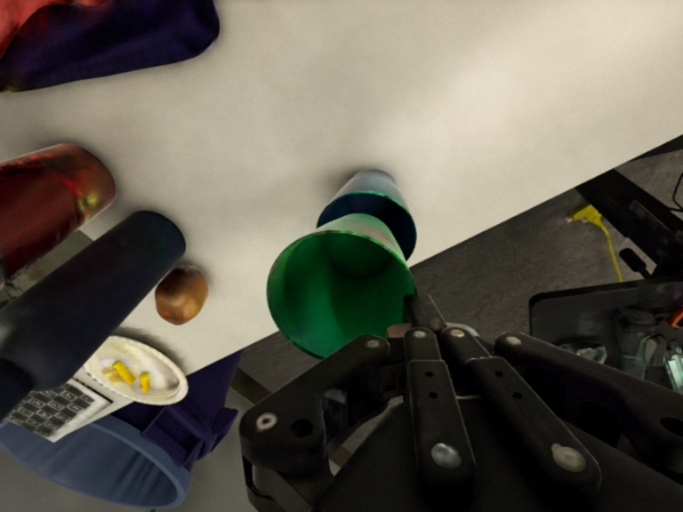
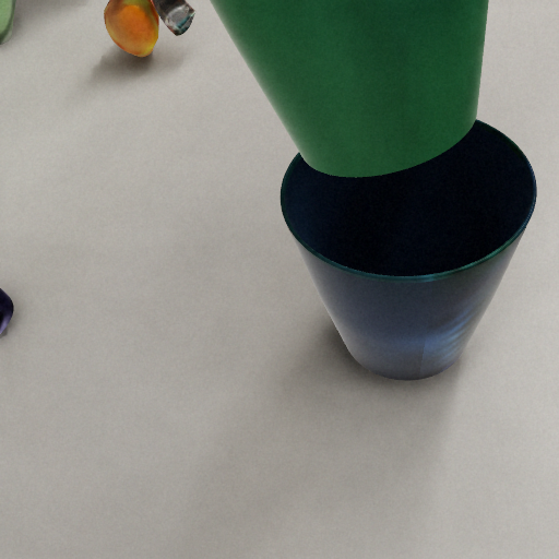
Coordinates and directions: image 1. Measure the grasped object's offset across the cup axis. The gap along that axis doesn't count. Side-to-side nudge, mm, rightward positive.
3 mm

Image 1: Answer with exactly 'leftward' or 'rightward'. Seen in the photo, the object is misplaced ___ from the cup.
leftward

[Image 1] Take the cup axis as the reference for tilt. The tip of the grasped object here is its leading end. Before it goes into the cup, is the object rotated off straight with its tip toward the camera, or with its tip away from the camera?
It's rotated with its tip away from the camera.

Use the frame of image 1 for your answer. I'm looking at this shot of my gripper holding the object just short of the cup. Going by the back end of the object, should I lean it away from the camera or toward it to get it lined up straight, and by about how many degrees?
Away from the camera, 13°

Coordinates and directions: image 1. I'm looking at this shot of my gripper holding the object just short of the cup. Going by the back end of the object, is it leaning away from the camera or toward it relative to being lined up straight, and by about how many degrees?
Toward the camera, 13°

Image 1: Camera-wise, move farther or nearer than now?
Farther

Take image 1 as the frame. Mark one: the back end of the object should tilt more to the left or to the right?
right
